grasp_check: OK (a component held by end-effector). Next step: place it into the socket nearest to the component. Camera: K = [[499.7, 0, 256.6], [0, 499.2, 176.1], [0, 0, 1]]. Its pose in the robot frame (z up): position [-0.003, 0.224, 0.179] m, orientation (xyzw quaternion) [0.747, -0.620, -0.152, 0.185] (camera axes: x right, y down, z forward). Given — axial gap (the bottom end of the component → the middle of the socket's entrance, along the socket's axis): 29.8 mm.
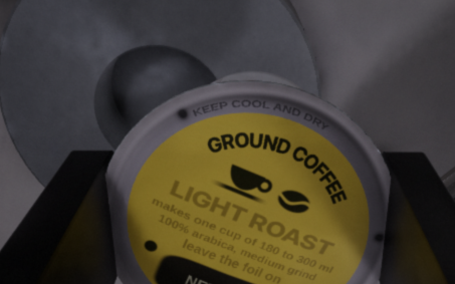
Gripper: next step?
Tilt the component's back end 2° right and 5° away from the camera, pivoting on its leading end. Shift the component 26.7 mm left and 10.2 mm away from the camera. Then guide it straight in.
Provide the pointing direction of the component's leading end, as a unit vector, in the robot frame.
[-0.08, -0.03, -1.00]
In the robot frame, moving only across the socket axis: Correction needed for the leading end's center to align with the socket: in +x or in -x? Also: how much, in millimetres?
-x, 7.6 mm
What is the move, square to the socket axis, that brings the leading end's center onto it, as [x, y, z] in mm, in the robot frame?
[-7.6, 27.6, 0.0]
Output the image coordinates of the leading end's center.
[253, 143]
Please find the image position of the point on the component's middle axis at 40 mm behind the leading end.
[248, 216]
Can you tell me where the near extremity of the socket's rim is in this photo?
[174, 47]
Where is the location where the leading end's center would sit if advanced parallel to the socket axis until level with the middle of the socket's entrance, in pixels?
[253, 104]
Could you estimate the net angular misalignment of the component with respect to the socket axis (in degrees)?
5°
